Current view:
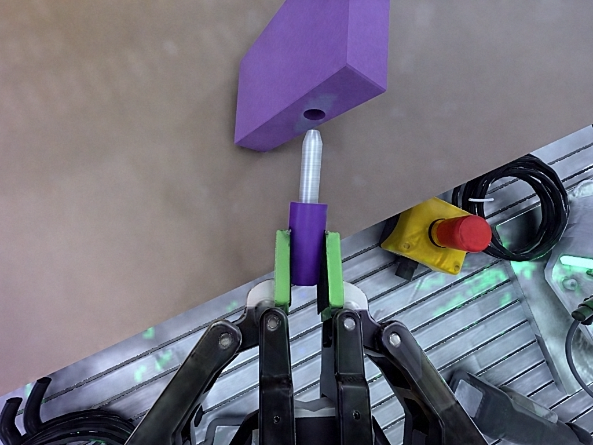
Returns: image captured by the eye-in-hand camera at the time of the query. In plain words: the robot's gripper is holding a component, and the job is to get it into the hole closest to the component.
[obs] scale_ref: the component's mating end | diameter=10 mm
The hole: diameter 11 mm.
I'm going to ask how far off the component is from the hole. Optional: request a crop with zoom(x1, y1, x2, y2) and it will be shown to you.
zoom(270, 90, 380, 200)
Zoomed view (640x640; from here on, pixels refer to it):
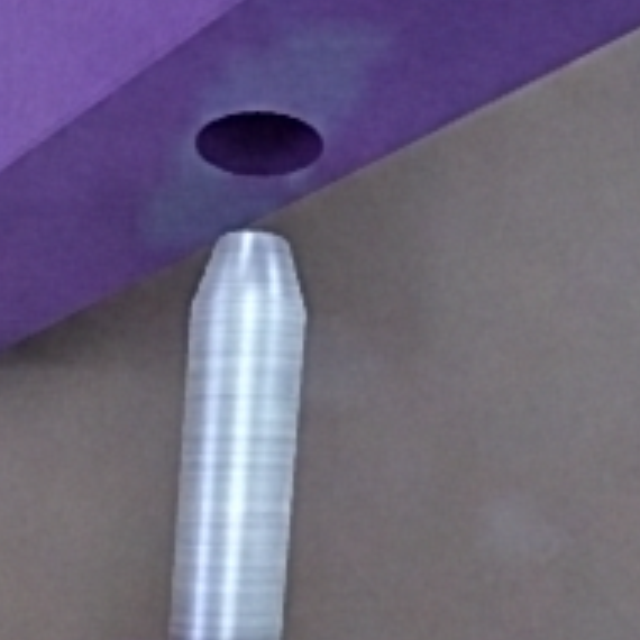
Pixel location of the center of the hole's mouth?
[259, 145]
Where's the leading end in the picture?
[253, 239]
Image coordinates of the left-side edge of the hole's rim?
[194, 143]
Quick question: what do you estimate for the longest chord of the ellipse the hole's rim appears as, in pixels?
129
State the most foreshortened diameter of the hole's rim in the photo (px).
65
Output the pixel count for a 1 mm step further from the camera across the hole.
5.9
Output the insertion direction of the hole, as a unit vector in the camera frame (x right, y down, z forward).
[0.06, -1.00, 0.06]
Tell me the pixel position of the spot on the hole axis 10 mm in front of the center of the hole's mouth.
[252, 259]
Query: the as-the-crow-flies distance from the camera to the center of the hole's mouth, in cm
13.2 cm
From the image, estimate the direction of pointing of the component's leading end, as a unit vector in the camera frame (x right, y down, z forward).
[0.07, -0.99, -0.11]
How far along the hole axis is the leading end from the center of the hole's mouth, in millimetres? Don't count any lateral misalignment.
7 mm
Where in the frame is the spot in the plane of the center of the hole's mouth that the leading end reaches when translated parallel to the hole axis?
[257, 159]
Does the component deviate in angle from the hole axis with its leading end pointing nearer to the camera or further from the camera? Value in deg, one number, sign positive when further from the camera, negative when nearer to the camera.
-10
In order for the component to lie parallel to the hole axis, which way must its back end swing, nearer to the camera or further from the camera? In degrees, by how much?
10° nearer
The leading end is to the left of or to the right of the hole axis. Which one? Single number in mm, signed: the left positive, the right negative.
0
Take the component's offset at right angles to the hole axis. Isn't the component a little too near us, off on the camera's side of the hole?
No
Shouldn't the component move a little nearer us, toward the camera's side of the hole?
Yes
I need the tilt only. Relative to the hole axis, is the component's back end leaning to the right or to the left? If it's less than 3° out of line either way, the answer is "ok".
ok
